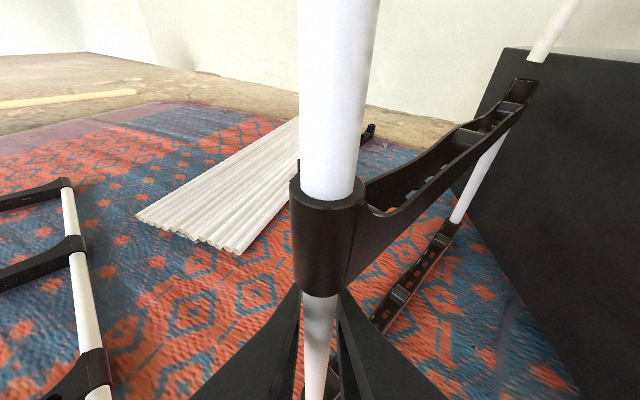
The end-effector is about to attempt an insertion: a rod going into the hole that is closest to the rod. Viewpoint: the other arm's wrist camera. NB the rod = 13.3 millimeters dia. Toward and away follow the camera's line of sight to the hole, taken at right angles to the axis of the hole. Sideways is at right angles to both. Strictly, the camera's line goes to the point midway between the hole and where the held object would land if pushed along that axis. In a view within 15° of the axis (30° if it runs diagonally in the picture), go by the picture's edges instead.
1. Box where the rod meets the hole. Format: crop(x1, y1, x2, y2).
crop(470, 0, 590, 120)
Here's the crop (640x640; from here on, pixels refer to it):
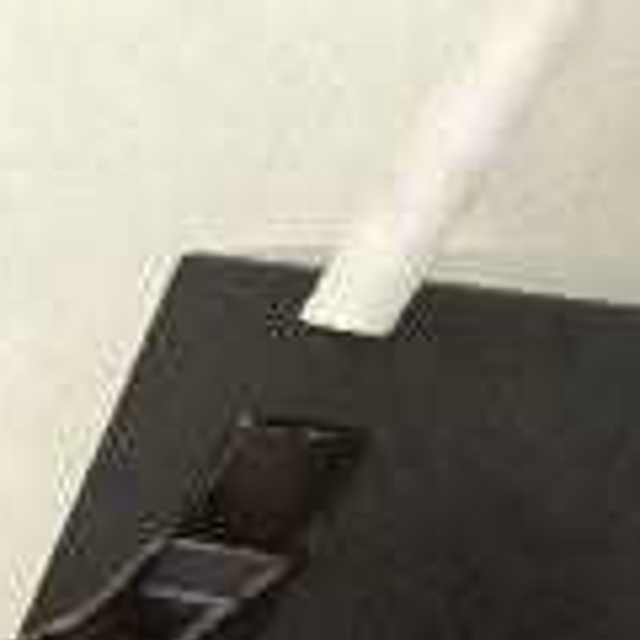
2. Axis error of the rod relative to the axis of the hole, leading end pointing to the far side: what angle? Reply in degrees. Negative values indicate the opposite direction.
1
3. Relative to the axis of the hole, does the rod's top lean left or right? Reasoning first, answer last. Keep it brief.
Leading end at (343, 325)
30 mm back along its center line: (478, 110)
If it were straight, that would be at (453, 108)
The difference has a component of 25.5 px right
At about 8.01 px/mm, that's 25.5 / 8.01 = 3.2 mm
Its top leans asin(3.2 / 30) = 6° that way, so its leading end points left
Answer: right
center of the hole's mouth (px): (305, 426)
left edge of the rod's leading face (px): (299, 316)
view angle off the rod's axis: 85°
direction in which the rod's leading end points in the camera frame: [-0.09, 0.74, 0.67]
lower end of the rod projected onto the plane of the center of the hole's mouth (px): (292, 423)
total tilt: 6°
